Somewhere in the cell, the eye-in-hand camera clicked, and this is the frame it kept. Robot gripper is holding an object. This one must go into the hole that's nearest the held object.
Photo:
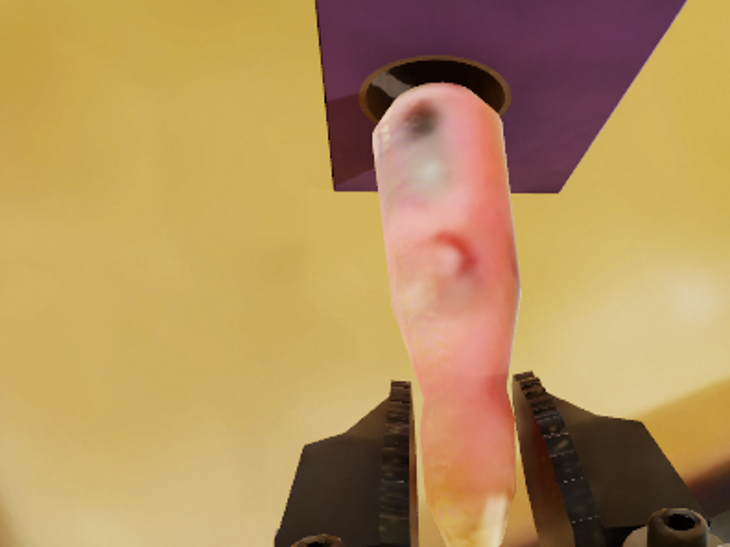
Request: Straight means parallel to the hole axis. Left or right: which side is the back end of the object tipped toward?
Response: Right
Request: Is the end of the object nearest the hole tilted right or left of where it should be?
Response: left
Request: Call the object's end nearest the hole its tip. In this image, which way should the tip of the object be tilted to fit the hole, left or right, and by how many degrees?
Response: Right, 3.5 degrees
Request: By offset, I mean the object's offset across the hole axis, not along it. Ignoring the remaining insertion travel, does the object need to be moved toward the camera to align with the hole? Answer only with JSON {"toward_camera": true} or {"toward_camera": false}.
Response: {"toward_camera": false}
